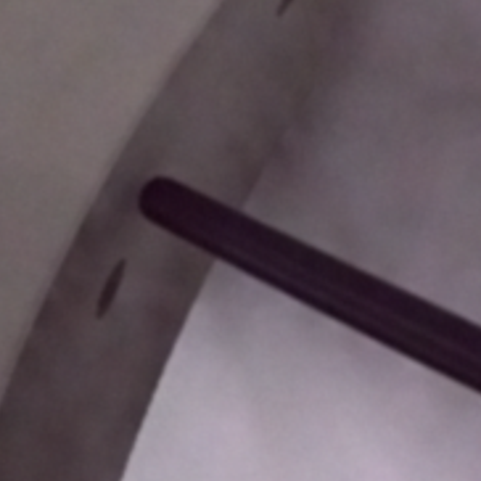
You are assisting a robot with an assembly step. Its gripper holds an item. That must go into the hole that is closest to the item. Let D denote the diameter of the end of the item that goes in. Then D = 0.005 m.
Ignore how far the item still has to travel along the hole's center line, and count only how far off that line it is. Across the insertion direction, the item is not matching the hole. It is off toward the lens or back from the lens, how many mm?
Toward the lens, 6.2 mm.

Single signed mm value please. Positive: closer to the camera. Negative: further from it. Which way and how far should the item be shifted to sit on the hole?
-6.2

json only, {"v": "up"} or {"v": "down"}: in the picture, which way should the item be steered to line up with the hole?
{"v": "down"}

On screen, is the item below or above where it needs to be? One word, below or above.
above

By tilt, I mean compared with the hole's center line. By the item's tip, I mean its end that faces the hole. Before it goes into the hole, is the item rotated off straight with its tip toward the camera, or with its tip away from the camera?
It's rotated with its tip away from the camera.
